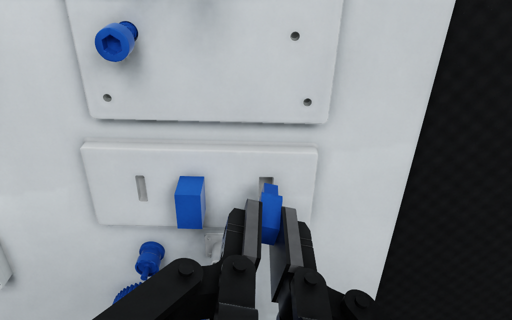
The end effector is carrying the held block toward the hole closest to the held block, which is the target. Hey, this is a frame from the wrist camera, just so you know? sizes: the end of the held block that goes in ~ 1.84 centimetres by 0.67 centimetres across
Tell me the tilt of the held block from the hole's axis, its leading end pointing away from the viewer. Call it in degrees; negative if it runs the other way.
-1
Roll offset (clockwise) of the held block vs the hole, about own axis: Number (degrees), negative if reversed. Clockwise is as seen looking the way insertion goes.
13
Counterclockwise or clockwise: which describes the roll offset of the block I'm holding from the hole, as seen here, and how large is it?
Clockwise, 13°.
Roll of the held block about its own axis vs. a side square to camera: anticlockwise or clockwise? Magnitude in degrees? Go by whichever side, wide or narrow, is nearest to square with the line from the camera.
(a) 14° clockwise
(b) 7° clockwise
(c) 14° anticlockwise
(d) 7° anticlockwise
a
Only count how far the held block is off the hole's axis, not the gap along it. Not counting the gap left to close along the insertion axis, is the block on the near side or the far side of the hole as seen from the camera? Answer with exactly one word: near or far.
near
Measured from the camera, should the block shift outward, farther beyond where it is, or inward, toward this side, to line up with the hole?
Outward
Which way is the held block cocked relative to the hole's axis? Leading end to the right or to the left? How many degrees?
Right, 1°
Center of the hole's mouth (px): (265, 192)
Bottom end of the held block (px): (266, 199)
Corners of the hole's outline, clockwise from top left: (258, 177), (273, 177), (272, 207), (258, 207)
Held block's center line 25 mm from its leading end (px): (266, 234)
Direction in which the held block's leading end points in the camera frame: [0.02, -0.54, 0.84]
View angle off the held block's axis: 38°
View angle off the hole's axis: 37°
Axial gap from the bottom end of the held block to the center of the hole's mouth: 11.9 mm
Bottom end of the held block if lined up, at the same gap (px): (266, 207)
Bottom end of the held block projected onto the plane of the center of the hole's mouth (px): (266, 184)
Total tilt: 1°
